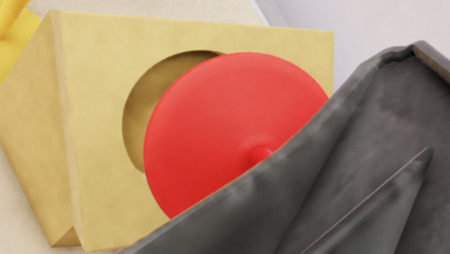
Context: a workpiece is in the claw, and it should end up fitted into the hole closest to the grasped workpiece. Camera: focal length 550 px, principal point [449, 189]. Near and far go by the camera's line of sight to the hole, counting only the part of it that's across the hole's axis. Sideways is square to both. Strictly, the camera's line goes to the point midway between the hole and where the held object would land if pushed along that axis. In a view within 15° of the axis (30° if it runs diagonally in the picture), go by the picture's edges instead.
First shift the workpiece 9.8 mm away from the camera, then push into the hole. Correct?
Yes. It's already straight, so go ahead.
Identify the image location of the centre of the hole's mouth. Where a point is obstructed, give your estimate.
[208, 128]
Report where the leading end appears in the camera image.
[250, 152]
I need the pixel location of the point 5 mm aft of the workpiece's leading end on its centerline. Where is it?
[255, 154]
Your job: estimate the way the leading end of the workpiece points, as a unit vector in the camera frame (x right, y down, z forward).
[-0.64, -0.26, 0.72]
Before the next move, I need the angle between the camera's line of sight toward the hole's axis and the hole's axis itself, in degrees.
19 deg
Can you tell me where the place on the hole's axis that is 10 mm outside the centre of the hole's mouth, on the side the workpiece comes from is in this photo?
[214, 131]
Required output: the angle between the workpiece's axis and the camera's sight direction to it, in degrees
24 deg
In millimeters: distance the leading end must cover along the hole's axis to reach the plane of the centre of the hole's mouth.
82.7 mm
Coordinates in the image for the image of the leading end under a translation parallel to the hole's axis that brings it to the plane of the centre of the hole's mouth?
[190, 119]
